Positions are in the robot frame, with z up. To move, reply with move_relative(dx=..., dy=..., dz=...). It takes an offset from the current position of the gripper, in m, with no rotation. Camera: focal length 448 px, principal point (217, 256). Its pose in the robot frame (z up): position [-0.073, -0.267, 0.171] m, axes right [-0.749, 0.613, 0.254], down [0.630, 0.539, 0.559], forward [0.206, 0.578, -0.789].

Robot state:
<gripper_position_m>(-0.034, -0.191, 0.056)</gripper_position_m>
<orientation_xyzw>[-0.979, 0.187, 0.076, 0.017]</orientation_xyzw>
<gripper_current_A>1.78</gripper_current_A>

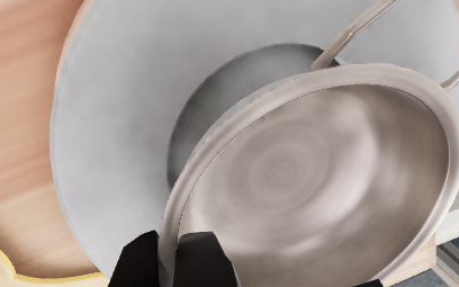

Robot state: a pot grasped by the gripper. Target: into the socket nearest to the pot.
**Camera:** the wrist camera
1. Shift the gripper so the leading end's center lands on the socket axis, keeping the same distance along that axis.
move_relative(dx=-0.001, dy=0.000, dz=0.000)
